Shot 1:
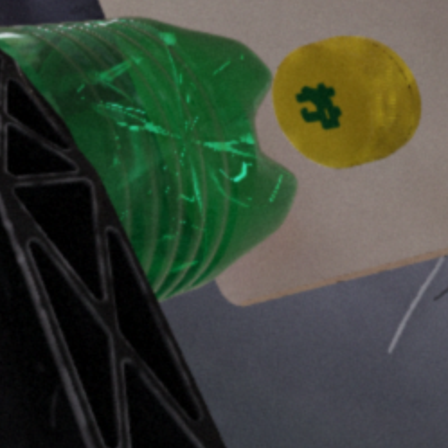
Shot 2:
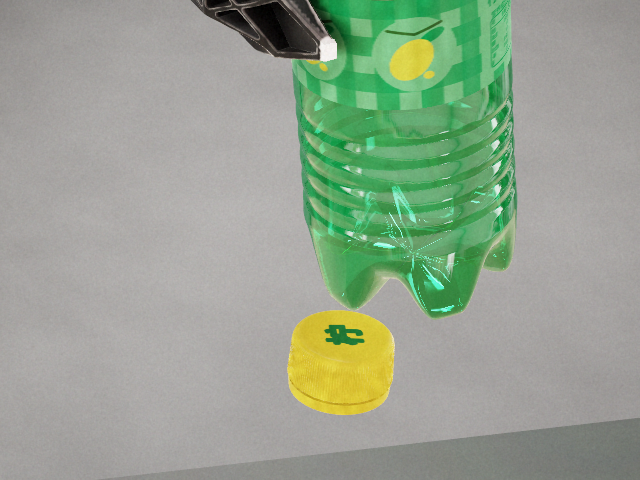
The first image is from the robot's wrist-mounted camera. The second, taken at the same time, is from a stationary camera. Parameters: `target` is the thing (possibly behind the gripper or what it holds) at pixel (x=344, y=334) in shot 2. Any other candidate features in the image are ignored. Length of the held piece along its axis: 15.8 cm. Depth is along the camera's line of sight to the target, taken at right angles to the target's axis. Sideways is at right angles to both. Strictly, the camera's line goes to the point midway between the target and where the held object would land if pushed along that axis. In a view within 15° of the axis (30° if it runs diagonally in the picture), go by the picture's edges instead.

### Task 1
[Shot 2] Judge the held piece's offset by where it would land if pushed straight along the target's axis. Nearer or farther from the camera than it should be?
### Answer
farther

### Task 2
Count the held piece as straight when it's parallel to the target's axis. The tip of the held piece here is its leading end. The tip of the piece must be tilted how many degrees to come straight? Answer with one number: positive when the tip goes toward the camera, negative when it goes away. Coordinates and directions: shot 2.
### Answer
+3°

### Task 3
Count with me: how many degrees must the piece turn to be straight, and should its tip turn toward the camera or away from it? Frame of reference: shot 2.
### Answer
3 degrees, toward the camera.

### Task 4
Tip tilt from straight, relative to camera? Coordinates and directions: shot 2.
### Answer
3° away from the camera.

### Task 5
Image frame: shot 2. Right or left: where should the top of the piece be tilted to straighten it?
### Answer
right

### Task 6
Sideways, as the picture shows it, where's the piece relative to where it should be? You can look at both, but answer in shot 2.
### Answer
Too far right

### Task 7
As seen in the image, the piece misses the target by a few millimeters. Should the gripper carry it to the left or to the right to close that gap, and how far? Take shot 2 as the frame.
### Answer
To the left, 18 mm
